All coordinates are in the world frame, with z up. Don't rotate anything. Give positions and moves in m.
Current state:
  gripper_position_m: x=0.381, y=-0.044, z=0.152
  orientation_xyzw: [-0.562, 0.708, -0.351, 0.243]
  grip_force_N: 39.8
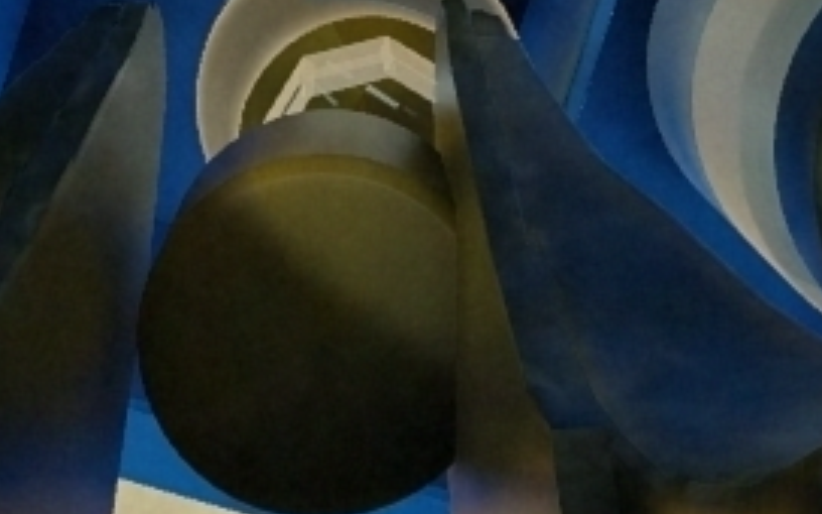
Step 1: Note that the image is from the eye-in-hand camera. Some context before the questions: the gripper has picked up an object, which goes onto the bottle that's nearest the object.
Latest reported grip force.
39.8 N
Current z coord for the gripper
0.152 m
